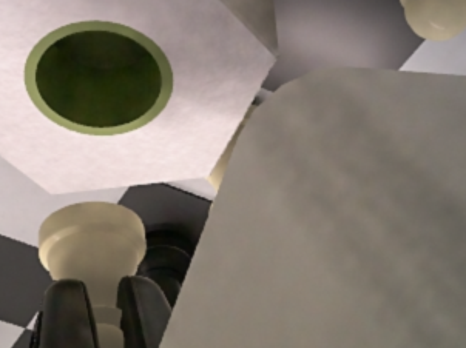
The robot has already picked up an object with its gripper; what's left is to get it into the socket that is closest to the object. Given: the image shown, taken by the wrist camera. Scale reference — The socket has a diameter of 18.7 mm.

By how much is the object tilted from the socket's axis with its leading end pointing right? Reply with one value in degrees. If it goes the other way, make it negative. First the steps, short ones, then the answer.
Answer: Leading end at (91, 231)
10 mm back along its center line: (95, 291)
If it were straight, that would be at (86, 286)
The difference has a component of 9.3 px right
At about 7.35 px/mm, that's 9.3 / 7.35 = 1.3 mm
Its back end leans asin(1.3 / 10) = 7° that way, so its leading end points left
=> -7
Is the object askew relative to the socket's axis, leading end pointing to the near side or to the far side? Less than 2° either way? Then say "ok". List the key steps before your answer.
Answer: Leading end at (91, 231)
10 mm back along its center line: (95, 291)
If it were straight, that would be at (86, 286)
The difference has a component of 4.8 px to the far side
At about 4.55 px/mm, that's 4.8 / 4.55 = 1.1 mm
Its back end leans asin(1.1 / 10) = 6° that way, so its leading end points to the near side
=> near side
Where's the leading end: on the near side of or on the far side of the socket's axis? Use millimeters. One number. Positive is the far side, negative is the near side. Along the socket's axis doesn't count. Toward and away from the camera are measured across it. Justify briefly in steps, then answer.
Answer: Leading end at (91, 231), socket at (98, 81)
Gap along the axis ≈ 20.4 mm
Pushed straight in, it lands at (99, 134)
Its miss has a component of 52.7 px to the far side
Scale that way ≈ 4.91 px/mm
Offset = 52.7 / 4.91 = 10.7 mm
=> 10.7
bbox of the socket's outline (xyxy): [35, 30, 161, 127]
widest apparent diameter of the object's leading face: 106 px
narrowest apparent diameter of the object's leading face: 60 px
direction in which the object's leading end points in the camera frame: [-0.08, -0.80, 0.60]
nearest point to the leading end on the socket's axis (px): (89, 178)
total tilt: 9°
